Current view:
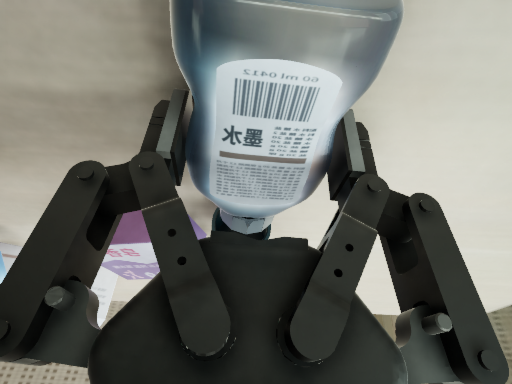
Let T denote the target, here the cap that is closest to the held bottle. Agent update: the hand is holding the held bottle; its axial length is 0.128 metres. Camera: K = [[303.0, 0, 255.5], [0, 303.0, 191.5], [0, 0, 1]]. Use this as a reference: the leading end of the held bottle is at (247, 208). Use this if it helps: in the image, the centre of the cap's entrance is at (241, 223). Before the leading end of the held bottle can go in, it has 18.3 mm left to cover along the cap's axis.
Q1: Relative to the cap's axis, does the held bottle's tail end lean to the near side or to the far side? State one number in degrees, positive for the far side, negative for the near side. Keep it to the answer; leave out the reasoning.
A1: -1.1
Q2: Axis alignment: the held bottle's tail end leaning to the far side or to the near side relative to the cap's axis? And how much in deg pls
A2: 1.1° to the near side
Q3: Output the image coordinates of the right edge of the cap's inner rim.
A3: (267, 227)
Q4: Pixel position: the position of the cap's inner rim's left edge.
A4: (215, 220)
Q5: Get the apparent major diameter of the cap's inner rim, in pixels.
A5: 52
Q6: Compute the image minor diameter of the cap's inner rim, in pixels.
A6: 45
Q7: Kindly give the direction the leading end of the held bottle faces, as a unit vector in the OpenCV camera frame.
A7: [-0.12, 0.54, 0.83]
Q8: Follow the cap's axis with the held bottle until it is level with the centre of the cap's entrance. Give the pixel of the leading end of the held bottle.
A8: (245, 222)
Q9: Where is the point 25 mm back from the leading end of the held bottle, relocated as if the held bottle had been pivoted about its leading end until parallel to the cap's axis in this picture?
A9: (250, 184)
